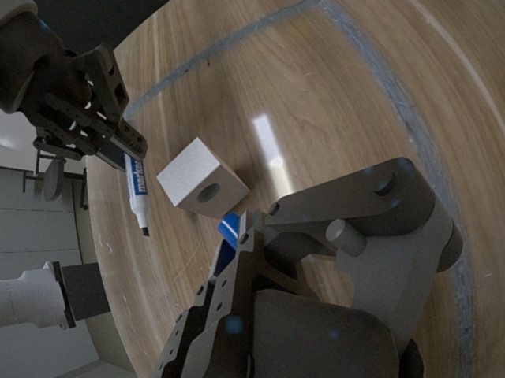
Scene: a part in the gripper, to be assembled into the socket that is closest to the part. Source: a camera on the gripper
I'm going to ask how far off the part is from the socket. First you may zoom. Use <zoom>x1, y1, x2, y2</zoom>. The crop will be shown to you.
<zoom>140, 150, 240, 250</zoom>
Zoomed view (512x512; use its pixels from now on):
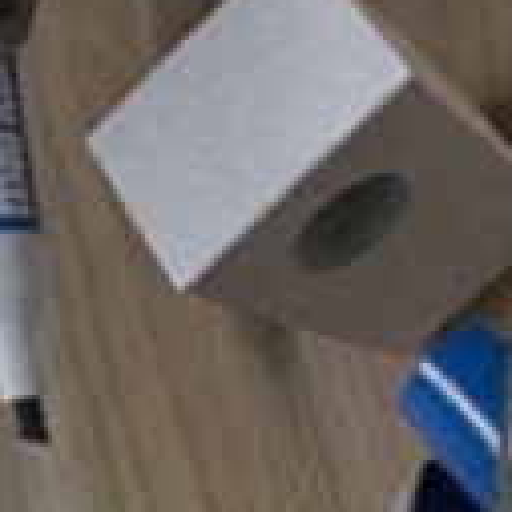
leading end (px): [444, 365]
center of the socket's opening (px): [353, 224]
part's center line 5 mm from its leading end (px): [473, 394]
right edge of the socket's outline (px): [411, 180]
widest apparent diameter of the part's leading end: 129 px
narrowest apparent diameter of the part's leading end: 40 px
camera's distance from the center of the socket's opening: 16.3 cm
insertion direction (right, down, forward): [-0.62, -0.71, 0.34]
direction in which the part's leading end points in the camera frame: [-0.71, -0.63, 0.32]
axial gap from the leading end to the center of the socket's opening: 28.5 mm
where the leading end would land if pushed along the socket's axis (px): [315, 196]
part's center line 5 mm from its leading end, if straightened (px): [469, 397]
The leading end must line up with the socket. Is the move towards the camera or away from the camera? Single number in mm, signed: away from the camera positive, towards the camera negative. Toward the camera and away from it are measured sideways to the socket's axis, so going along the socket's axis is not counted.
13.4
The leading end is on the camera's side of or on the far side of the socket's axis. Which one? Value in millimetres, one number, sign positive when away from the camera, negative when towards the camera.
-13.4
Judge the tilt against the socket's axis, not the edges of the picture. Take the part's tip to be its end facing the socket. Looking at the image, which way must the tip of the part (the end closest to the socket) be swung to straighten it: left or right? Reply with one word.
right
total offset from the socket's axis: 13.5 mm
